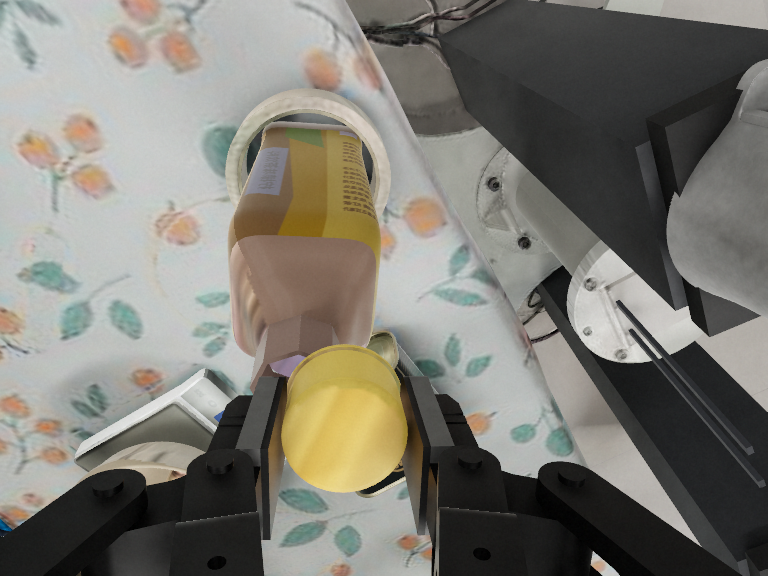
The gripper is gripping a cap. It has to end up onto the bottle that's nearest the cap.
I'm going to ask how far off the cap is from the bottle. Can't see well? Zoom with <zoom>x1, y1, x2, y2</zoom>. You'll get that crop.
<zoom>180, 230, 520, 570</zoom>
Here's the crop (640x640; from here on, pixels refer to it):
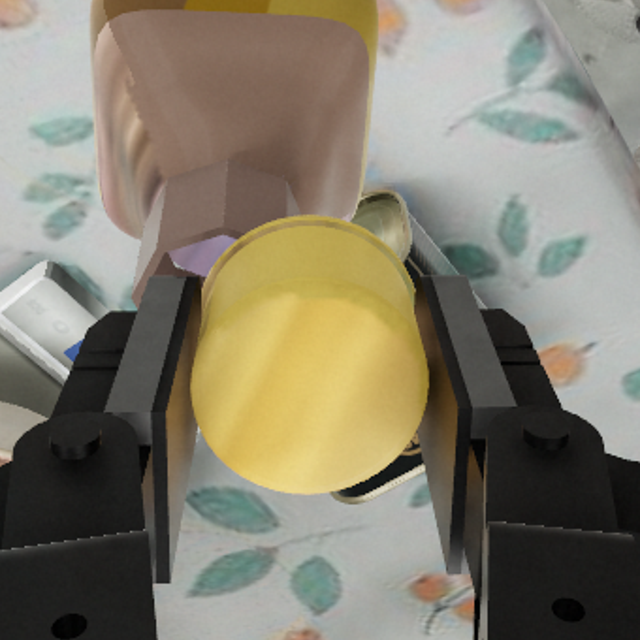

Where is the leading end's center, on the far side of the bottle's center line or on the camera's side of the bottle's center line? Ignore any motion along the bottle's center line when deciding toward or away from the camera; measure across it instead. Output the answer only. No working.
camera's side
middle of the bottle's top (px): (222, 299)

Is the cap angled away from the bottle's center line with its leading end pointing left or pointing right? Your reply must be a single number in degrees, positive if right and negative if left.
1

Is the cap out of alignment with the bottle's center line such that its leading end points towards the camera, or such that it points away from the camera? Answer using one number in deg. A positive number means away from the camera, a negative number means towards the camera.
15

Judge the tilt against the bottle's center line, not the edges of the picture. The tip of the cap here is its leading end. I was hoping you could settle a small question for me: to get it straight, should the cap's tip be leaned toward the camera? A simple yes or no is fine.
Yes
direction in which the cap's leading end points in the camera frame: [-0.08, -0.24, 0.97]
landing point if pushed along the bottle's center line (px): (307, 294)
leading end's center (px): (308, 318)
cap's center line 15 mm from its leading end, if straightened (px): (311, 392)
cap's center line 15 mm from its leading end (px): (309, 367)
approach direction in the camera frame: [-0.09, -0.49, 0.87]

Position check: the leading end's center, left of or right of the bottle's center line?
right
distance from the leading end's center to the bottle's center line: 12.9 mm
